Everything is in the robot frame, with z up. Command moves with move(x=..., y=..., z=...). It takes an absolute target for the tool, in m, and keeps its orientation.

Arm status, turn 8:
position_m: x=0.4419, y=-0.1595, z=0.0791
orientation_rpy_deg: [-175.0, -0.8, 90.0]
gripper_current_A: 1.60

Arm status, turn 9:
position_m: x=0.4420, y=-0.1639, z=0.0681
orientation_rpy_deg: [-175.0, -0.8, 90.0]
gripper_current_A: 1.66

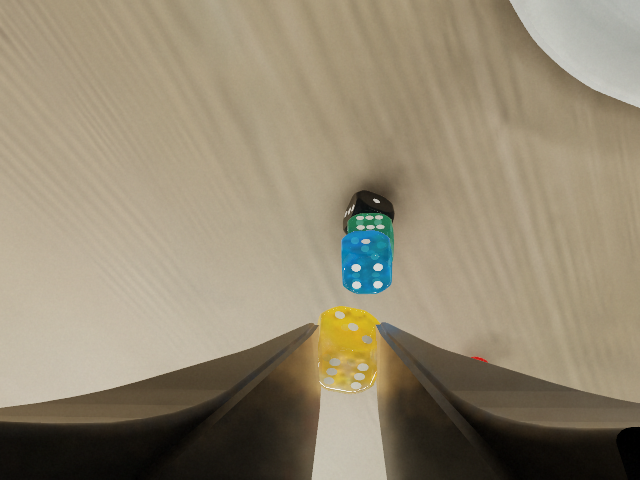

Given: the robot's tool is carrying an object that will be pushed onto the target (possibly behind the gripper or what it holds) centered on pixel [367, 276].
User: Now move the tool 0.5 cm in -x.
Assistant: move(x=0.4370, y=-0.1639, z=0.0681)
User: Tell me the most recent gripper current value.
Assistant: 1.66 A
